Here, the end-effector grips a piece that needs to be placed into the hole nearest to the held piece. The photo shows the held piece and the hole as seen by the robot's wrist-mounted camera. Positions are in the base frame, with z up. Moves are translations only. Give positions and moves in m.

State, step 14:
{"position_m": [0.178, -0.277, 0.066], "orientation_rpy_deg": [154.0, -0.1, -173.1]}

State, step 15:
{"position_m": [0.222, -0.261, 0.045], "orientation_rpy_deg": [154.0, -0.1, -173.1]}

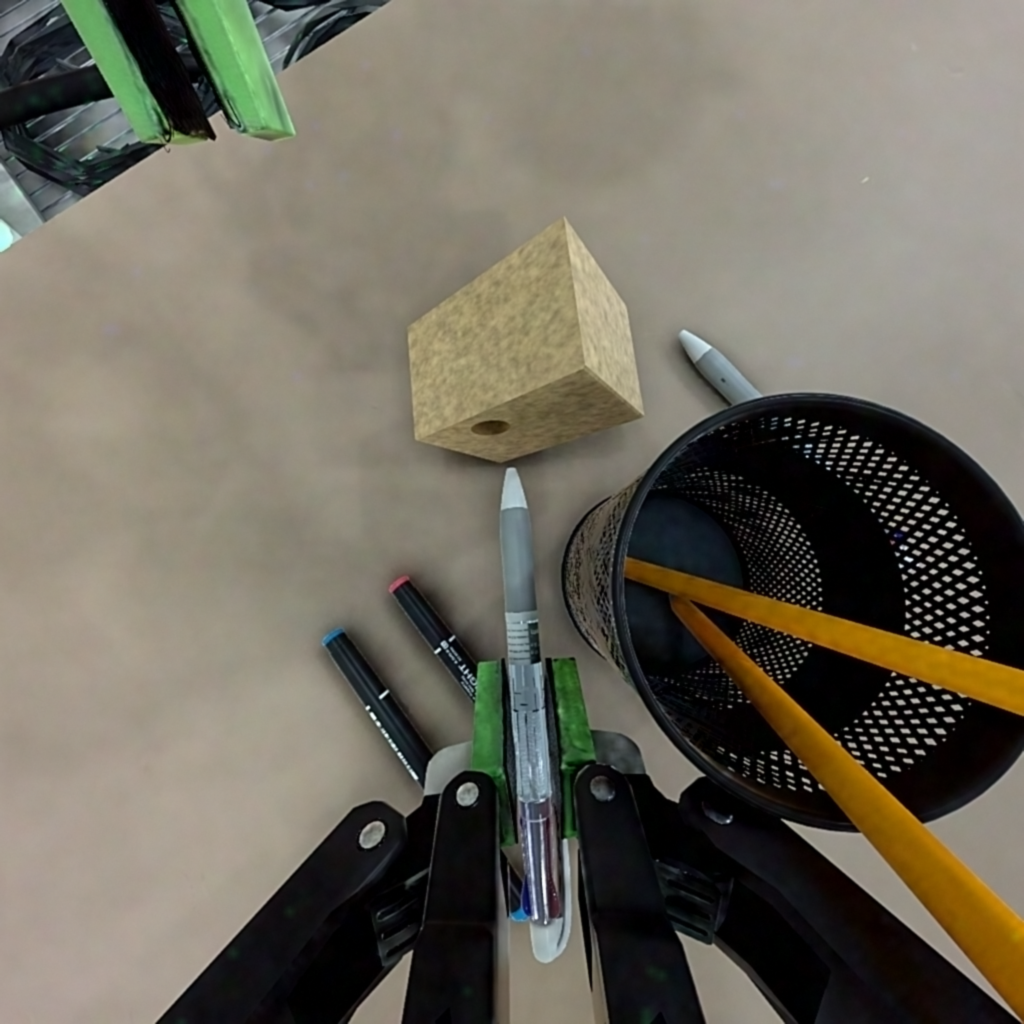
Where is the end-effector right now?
[0.222, -0.261, 0.045]
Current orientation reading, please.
[154.0, -0.1, -173.1]
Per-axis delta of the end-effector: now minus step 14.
[0.044, 0.016, -0.021]
